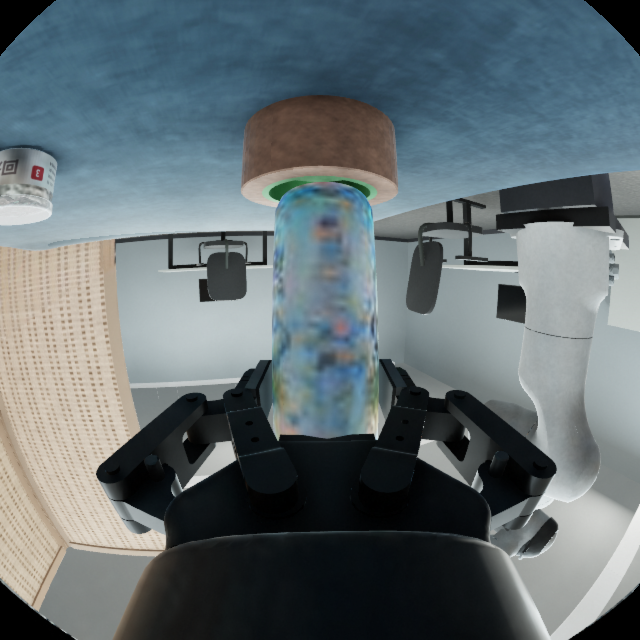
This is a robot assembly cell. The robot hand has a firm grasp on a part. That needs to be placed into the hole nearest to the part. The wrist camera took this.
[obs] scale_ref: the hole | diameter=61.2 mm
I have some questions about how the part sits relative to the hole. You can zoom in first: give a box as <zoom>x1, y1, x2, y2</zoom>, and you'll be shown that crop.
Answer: <zoom>200, 130, 570, 500</zoom>
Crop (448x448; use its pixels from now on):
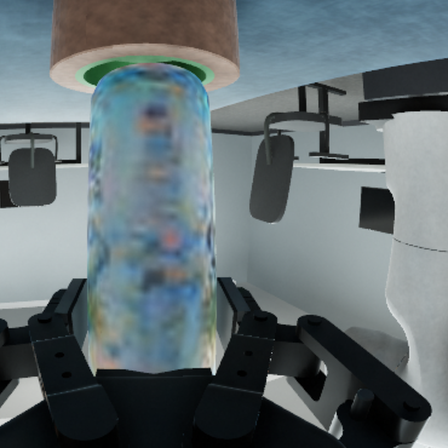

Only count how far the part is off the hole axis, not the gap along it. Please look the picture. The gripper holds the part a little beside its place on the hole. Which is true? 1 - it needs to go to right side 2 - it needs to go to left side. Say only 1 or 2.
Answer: 2

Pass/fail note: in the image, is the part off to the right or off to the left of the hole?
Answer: Off to the right

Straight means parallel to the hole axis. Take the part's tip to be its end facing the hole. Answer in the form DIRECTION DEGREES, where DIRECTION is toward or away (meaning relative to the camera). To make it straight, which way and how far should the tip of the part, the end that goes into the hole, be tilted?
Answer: toward 15

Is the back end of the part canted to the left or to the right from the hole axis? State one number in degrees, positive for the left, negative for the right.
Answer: 0

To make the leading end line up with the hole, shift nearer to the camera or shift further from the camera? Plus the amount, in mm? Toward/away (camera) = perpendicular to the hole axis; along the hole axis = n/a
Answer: Hard to tell from this view: probably between 2.0 mm further and 13.0 mm further. A closer look or another angle would help.

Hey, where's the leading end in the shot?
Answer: [149, 89]

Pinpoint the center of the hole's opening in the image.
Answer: [144, 77]

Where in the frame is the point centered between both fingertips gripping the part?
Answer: [151, 300]

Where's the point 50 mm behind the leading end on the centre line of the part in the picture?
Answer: [150, 191]

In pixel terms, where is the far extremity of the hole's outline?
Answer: [145, 91]

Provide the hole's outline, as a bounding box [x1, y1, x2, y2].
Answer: [83, 58, 206, 91]

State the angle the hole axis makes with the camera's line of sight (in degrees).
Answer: 74°

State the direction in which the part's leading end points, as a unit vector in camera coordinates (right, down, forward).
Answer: [-0.01, -1.00, 0.09]

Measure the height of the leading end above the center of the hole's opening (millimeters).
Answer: 8.3 mm

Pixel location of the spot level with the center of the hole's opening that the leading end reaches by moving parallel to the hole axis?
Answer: [149, 73]

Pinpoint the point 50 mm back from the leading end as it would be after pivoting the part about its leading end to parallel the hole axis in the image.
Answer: [150, 193]
